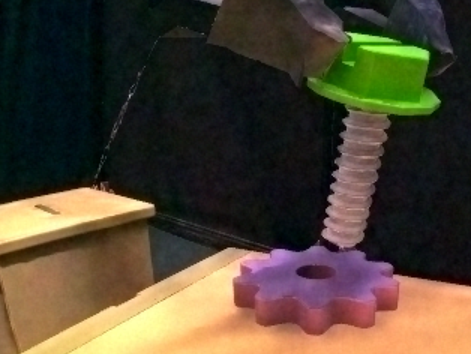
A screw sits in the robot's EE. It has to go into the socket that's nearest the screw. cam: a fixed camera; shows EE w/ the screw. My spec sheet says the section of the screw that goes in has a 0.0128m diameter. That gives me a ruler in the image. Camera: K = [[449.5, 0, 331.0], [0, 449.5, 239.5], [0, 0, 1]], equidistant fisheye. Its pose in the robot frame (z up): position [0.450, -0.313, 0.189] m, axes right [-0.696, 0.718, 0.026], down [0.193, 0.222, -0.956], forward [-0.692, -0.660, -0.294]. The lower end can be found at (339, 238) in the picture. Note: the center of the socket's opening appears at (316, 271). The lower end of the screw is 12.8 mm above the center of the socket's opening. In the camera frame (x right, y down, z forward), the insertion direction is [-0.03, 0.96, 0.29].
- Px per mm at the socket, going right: 3.1
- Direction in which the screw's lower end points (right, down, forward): [-0.16, 0.81, 0.56]
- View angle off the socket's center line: 68.9 degrees
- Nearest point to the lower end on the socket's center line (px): (317, 233)
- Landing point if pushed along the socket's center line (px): (338, 278)
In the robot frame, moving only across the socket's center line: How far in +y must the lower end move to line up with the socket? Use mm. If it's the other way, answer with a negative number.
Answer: -8.6
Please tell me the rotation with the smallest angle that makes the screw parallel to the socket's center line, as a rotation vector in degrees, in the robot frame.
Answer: [18, -7, 0]
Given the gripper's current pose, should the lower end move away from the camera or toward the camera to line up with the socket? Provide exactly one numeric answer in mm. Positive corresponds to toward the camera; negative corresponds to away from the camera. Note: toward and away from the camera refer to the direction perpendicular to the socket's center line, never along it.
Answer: -5.2
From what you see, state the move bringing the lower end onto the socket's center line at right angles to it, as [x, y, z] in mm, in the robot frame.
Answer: [1.0, -8.6, 0.0]
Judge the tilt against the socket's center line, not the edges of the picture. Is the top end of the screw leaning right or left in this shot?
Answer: Right.
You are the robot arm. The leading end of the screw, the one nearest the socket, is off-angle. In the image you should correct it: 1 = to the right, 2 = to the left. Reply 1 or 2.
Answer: 1
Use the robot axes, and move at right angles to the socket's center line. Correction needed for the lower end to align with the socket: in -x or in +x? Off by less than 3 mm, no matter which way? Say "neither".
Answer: neither
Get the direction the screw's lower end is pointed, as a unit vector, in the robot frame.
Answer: [-0.12, -0.30, -0.95]
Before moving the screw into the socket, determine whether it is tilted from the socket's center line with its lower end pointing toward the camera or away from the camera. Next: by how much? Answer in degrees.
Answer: Away, 17.4 degrees
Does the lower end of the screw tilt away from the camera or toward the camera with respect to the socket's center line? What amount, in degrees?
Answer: Away, 17.4 degrees
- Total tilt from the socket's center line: 19.0 degrees
